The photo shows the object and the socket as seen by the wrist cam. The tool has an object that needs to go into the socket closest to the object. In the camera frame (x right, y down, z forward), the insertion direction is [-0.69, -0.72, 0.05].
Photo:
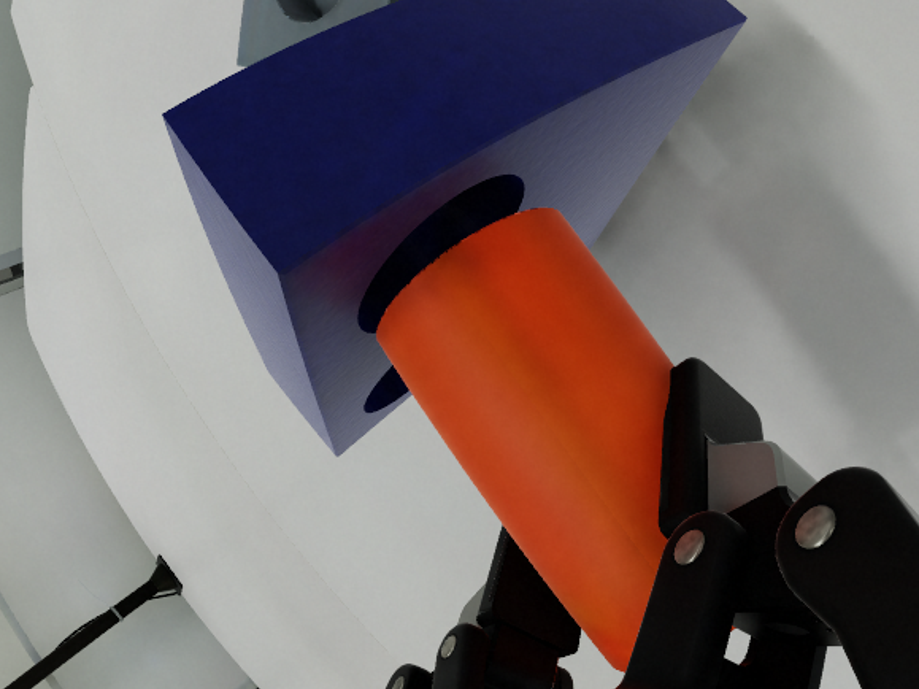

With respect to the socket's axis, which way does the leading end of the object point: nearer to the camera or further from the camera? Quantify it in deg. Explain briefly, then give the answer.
If it were straight, the object would be seen about 75° from end-on
It's seen about 74° from end-on
Its tail end leans 75 - 74 = 1° nearer to the camera, so its leading end points further from the camera
Final answer: Further, 1°
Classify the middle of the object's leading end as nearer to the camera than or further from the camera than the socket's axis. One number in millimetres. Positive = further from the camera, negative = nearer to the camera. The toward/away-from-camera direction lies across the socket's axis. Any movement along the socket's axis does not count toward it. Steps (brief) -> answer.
Leading end at [470, 279], socket at [444, 257]
Gap along the axis ≈ 8.5 mm
Pushed straight in, it lands at [443, 250]
Its miss has a component of 5.1 px nearer to the camera
Scale that way ≈ 1.49 px/mm
Offset = 5.1 / 1.49 = 3.4 mm
Final answer: -3.4
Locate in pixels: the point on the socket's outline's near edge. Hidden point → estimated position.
[416, 227]
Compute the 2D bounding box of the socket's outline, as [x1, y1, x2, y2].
[357, 175, 524, 333]
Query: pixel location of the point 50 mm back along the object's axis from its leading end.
[614, 481]
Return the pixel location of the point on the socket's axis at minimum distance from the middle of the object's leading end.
[470, 285]
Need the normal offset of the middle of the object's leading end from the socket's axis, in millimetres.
3.5 mm
